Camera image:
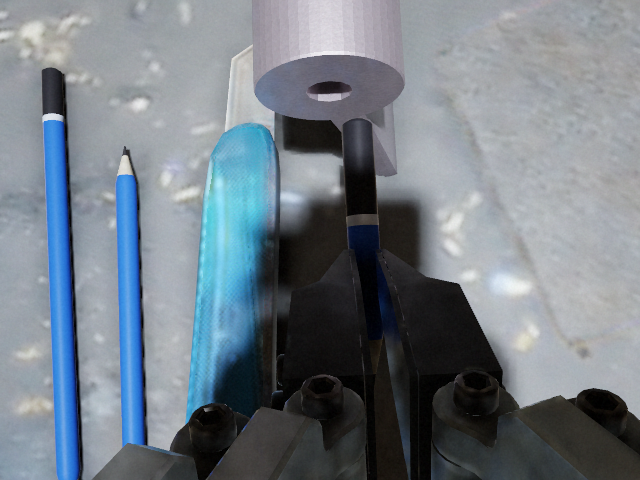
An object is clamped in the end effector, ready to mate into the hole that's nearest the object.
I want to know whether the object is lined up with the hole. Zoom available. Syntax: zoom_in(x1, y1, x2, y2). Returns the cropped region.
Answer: zoom_in(220, 40, 470, 290)
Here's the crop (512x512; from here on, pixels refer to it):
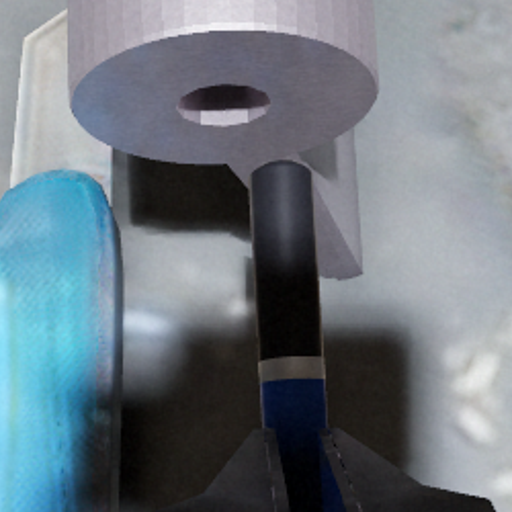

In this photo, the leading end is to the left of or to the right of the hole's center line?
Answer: right

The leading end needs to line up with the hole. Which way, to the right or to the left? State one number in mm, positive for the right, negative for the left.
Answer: -6

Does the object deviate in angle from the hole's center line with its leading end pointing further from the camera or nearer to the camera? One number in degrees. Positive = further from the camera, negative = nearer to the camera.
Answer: -6

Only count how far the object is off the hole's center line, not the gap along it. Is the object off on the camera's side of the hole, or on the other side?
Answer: the other side

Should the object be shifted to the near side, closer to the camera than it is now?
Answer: Yes

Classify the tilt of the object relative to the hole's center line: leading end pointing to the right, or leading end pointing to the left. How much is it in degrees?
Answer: 0°

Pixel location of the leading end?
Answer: (279, 162)

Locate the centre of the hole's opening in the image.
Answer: (223, 105)

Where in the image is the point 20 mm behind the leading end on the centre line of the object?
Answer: (289, 330)

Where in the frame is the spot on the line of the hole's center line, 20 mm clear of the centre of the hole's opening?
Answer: (231, 271)

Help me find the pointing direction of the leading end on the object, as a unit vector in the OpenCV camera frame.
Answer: [-0.05, -1.00, 0.08]

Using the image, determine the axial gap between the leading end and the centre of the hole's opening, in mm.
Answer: 6 mm

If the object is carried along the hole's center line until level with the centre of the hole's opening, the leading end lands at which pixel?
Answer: (277, 115)
